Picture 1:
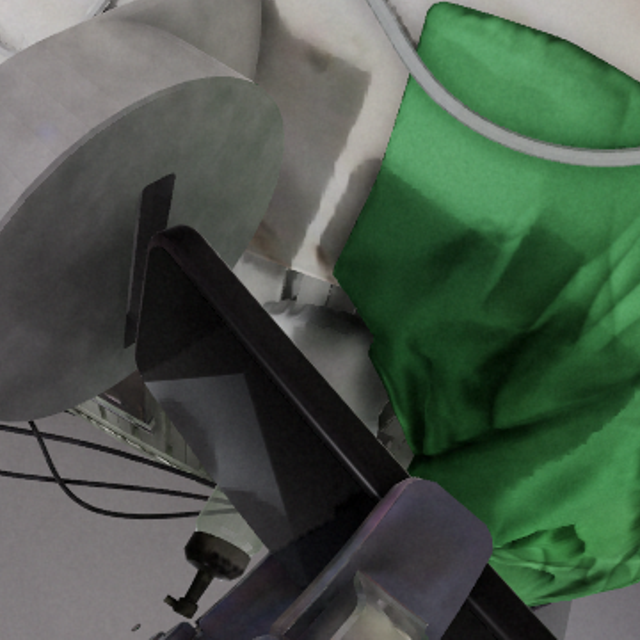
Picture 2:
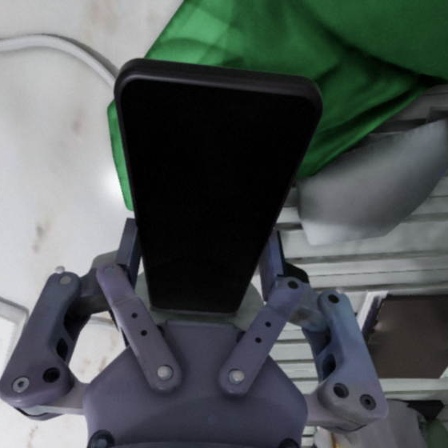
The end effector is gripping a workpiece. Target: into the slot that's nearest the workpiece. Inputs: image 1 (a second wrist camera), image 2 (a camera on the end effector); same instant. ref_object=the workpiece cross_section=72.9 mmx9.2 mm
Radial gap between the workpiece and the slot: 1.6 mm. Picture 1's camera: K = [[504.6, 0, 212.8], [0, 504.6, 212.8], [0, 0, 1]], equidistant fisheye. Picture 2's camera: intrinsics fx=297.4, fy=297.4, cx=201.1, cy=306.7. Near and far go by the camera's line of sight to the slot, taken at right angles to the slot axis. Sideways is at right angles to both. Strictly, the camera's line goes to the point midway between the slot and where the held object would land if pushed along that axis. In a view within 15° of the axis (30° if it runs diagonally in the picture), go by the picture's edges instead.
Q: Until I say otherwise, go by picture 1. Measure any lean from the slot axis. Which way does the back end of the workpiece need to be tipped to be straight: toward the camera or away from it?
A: The back end needs to be tipped away from the camera.
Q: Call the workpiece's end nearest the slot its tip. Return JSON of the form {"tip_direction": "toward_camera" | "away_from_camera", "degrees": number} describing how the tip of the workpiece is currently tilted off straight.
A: {"tip_direction": "away_from_camera", "degrees": 4}
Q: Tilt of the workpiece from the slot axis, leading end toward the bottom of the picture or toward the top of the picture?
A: up
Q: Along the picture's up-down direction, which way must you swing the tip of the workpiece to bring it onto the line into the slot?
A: Downward
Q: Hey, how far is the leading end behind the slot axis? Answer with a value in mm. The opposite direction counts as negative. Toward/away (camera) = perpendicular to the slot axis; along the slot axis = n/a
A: -2.4
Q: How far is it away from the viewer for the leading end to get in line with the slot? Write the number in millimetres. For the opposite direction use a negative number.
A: 2.4
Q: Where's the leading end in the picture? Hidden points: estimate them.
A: (150, 300)
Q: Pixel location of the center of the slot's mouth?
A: (144, 276)
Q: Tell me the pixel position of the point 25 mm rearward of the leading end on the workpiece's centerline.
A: (200, 368)
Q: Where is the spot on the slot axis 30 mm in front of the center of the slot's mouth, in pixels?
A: (217, 343)
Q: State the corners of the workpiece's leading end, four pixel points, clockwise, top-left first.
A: (146, 231), (177, 219), (153, 347), (131, 358)
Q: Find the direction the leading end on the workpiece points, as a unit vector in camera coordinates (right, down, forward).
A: [-0.58, -0.65, 0.49]
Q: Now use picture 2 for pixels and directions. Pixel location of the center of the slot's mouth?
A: (194, 308)
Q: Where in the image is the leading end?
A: (194, 307)
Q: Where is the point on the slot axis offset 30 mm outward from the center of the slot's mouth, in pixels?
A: (196, 286)
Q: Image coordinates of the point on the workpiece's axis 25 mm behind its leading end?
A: (195, 293)
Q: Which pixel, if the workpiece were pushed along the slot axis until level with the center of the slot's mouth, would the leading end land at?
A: (193, 312)
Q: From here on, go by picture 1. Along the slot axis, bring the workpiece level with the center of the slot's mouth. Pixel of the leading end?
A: (133, 283)
